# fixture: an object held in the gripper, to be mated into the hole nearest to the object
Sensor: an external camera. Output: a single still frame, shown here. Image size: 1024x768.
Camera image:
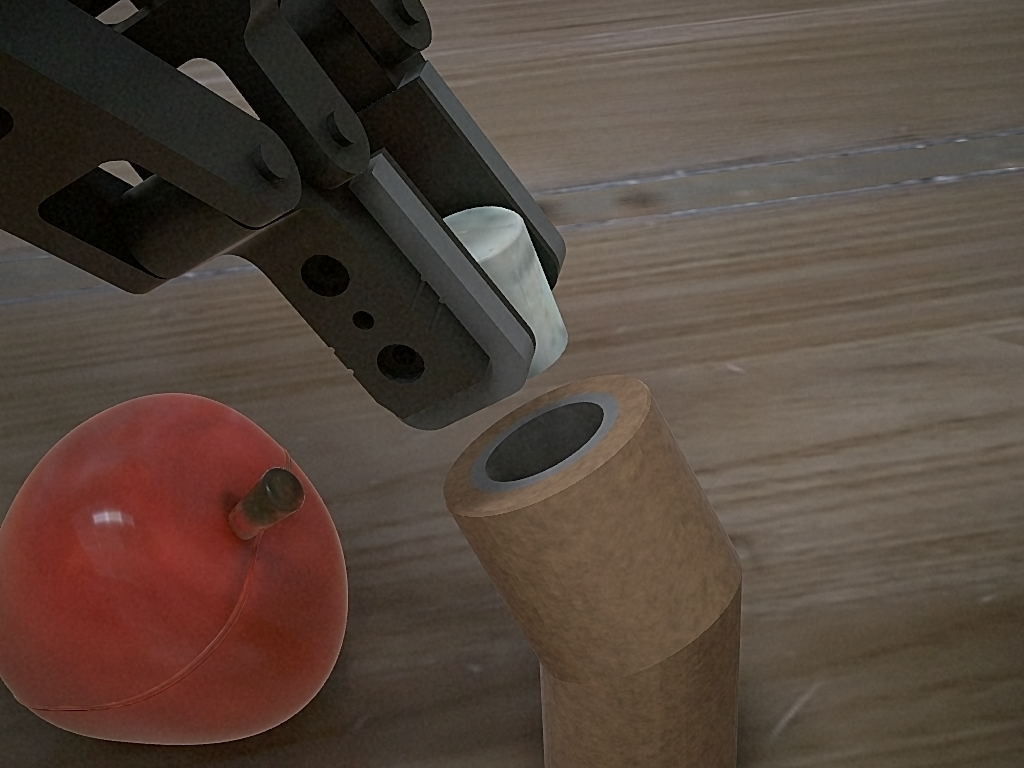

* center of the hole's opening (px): (544, 441)
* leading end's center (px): (505, 351)
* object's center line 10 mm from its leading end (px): (486, 294)
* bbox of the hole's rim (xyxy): [484, 401, 603, 481]
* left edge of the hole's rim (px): (485, 474)
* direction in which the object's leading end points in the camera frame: [0.27, 0.80, 0.53]
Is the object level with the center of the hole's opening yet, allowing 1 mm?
no
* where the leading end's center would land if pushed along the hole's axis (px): (554, 436)
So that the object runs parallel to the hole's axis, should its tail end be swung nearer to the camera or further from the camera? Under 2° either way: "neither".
further
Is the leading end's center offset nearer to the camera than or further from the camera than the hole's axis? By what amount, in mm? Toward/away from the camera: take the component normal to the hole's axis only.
0.3 mm nearer
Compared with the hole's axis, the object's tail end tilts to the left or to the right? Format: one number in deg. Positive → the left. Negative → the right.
-9
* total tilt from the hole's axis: 15°
